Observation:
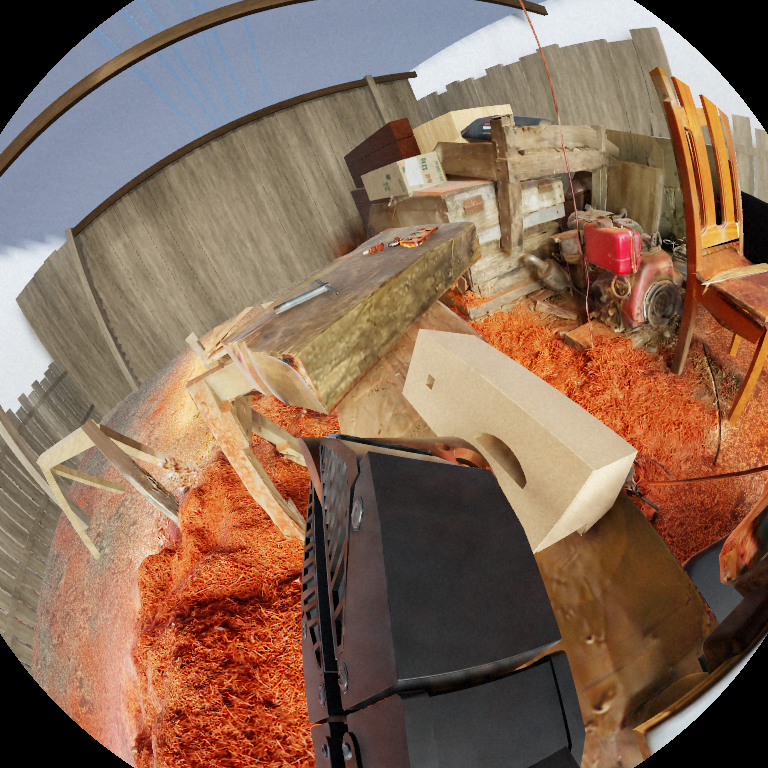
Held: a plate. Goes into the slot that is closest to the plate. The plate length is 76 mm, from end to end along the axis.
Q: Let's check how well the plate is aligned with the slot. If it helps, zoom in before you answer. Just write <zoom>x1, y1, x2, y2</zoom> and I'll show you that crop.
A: <zoom>160, 240, 550, 630</zoom>
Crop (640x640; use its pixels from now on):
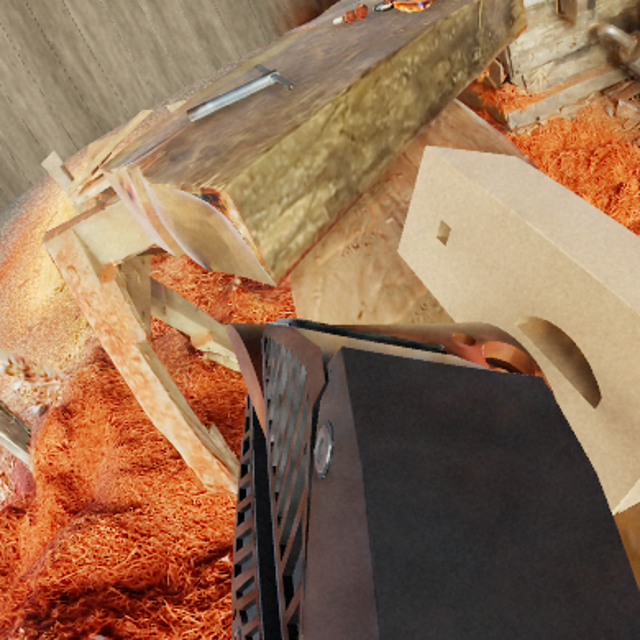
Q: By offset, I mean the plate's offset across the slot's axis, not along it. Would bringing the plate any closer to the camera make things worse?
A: No
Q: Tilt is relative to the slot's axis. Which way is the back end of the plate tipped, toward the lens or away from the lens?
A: Toward the lens
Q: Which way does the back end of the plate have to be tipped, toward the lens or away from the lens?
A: Away from the lens
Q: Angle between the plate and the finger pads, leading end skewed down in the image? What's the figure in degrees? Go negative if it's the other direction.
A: 0
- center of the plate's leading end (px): (519, 355)
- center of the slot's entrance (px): (560, 349)
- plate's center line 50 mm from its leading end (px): (362, 368)
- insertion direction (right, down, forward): [0.91, 0.01, 0.42]
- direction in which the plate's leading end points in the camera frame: [0.84, 0.09, 0.54]
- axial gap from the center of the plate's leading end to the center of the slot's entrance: 10.8 mm
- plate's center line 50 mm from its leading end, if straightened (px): (347, 378)
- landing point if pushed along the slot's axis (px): (547, 350)
